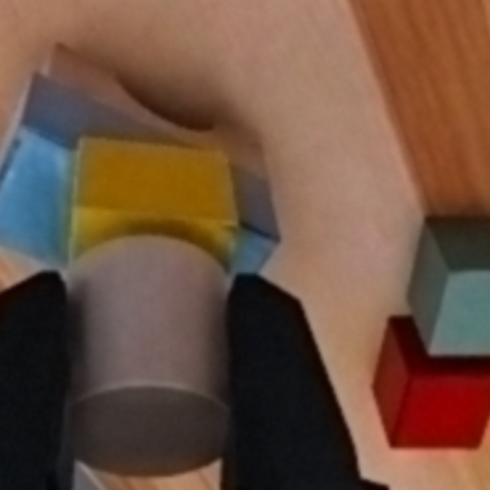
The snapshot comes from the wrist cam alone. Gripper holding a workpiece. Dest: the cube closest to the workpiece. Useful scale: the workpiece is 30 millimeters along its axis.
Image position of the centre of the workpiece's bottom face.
x=146, y=287

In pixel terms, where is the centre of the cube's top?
x=147, y=284

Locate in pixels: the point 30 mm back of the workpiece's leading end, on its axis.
x=145, y=434

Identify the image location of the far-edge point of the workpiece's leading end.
x=147, y=337

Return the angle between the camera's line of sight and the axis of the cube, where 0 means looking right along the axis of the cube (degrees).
35°

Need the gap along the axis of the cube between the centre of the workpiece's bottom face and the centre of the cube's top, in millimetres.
5 mm

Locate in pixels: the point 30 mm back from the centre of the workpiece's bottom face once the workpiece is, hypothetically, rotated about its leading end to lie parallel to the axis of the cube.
x=148, y=403

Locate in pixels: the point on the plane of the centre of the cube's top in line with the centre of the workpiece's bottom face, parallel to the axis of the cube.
x=146, y=270

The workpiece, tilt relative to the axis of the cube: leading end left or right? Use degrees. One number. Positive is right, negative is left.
1

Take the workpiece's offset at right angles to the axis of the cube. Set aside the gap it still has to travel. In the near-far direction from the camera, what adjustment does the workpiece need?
Move it farther from the camera.

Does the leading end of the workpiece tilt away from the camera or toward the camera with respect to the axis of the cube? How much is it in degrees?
Toward, 14°

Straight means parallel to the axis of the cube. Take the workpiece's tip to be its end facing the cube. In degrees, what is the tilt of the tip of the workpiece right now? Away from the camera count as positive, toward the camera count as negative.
-14°
